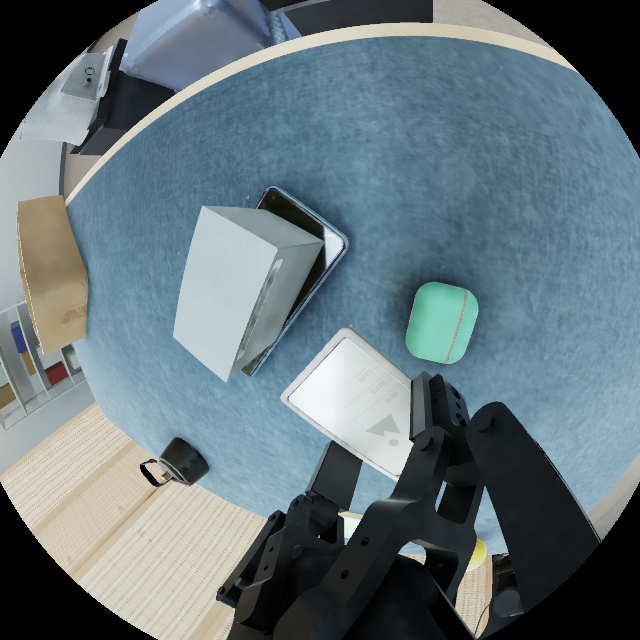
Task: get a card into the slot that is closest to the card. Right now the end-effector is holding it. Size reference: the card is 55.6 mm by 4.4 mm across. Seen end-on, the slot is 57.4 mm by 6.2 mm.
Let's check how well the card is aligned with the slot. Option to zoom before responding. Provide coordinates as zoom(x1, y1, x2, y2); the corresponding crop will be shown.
zoom(140, 170, 490, 520)
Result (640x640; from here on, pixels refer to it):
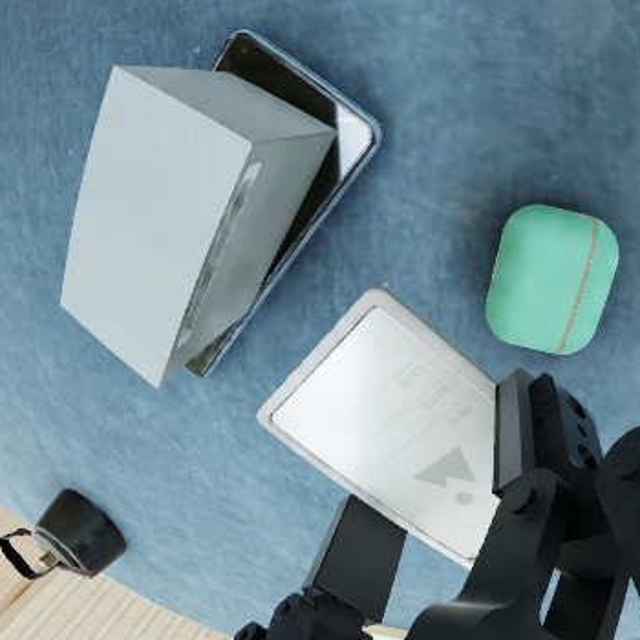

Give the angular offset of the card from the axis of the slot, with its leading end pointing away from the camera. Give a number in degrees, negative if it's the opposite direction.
-6

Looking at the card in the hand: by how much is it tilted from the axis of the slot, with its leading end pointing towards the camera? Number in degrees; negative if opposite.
6

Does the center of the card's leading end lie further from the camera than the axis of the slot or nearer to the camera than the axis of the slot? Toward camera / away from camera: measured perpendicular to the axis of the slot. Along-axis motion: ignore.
nearer

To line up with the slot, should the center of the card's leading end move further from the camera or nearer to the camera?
further

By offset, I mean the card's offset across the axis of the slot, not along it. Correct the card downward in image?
No

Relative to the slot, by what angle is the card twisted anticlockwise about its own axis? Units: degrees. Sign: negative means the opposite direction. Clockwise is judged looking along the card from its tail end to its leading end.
-1

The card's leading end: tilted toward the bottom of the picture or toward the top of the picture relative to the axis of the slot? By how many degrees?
5° up

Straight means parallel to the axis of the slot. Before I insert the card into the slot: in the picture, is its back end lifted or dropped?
Dropped

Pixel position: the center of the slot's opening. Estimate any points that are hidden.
x=212, y=266

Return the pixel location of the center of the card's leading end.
x=306, y=357

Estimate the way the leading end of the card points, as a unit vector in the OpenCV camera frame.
[-0.77, -0.64, 0.02]

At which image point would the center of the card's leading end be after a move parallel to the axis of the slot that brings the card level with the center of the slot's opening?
x=189, y=275

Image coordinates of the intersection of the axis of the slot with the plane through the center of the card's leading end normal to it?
x=320, y=340

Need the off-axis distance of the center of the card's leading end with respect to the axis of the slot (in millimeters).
12.2
